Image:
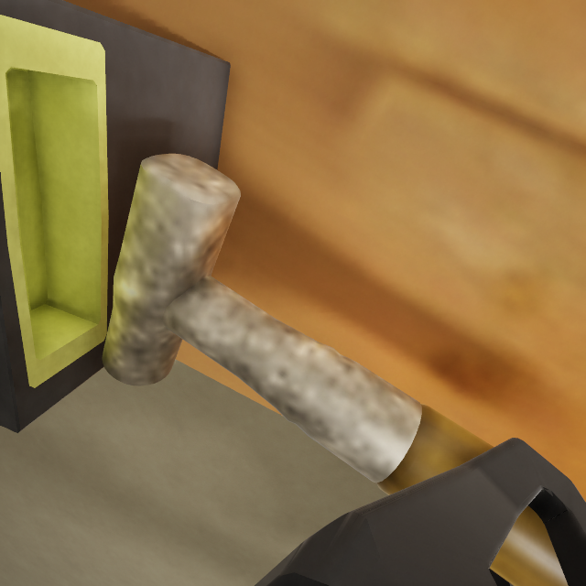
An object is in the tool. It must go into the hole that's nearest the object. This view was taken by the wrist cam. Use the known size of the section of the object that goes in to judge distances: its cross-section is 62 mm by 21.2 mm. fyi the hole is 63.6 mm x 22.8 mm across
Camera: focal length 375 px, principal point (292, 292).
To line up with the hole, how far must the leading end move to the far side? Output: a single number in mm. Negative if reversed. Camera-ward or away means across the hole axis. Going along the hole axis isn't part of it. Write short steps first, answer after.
Leading end at (129, 261), hole at (65, 229)
Gap along the axis ≈ 9.4 mm
Pushed straight in, it lands at (99, 251)
Its miss has a component of 39.5 px to the far side
Scale that way ≈ 2.91 px/mm
Offset = 39.5 / 2.91 = 13.6 mm
So: -13.6

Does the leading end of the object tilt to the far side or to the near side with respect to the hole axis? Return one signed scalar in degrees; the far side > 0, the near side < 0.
-3

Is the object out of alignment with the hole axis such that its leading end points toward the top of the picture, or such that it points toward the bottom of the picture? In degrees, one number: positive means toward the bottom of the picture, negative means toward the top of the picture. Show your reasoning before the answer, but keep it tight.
Leading end at (129, 261)
50 mm back along its center line: (288, 368)
If it were straight, that would be at (309, 324)
The difference has a component of 49.1 px toward the bottom of the picture
At about 4.11 px/mm, that's 49.1 / 4.11 = 11.9 mm
Its rear end leans asin(11.9 / 50) = 14° that way, so its leading end points toward the top of the picture
So: -14

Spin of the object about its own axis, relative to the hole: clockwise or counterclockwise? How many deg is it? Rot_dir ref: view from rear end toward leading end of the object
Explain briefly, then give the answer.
Across its leading end, its midline runs from (110, 341) to (156, 151)
Matched to the hole, that would run from (107, 344) to (160, 151)
So it's rolled about 3° counterclockwise
So: counterclockwise, 3 deg

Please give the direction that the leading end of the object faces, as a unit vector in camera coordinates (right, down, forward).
[-0.84, -0.54, 0.11]

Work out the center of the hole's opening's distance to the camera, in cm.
10.3 cm

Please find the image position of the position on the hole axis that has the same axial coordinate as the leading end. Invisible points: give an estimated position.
(99, 241)
